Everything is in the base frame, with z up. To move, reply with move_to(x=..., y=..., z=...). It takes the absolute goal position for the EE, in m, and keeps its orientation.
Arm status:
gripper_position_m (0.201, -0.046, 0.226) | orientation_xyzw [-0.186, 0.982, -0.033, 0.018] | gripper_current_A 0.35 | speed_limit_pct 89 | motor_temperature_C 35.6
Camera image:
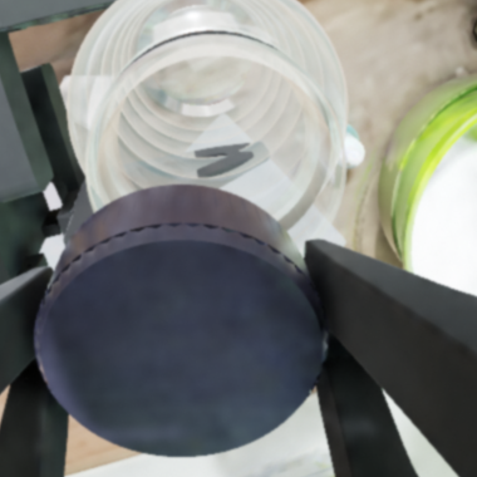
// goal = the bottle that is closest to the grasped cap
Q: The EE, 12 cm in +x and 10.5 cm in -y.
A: move_to(x=0.321, y=-0.151, z=0.226)
